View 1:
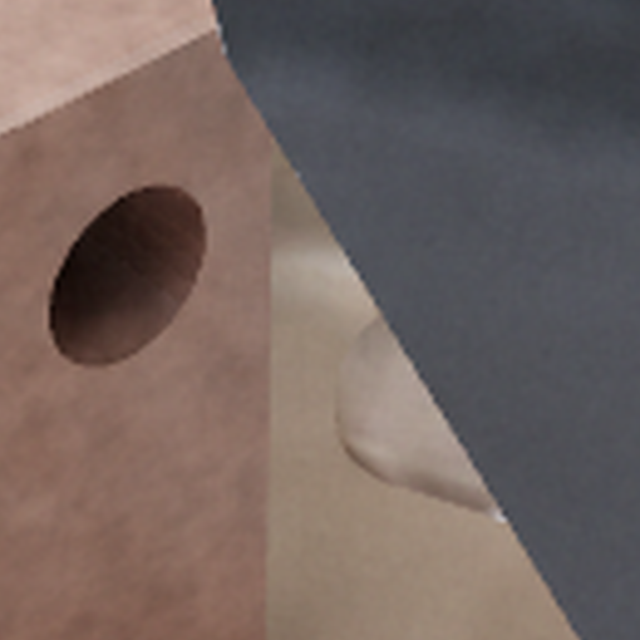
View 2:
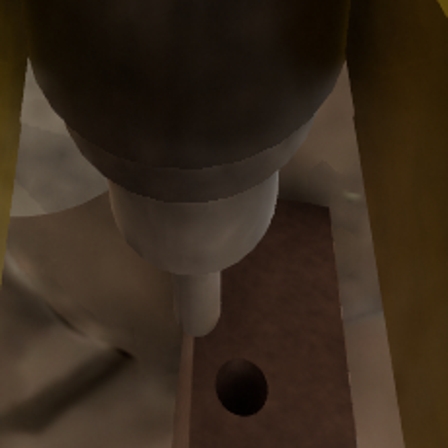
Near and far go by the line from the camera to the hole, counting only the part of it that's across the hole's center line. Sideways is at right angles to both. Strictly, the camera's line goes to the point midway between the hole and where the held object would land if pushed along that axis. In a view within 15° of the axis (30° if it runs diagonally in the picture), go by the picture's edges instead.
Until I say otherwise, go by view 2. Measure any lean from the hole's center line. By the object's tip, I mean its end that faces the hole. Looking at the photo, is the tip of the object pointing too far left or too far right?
It's pointing too far right.
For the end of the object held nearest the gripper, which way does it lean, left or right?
left
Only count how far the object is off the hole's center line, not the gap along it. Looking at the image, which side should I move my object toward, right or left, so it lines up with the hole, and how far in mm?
Right, 8 mm
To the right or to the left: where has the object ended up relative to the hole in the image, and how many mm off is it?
To the left, 8 mm
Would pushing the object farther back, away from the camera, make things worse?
Yes
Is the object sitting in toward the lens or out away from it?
out
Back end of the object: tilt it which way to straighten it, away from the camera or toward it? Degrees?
Away from the camera, 15.3°
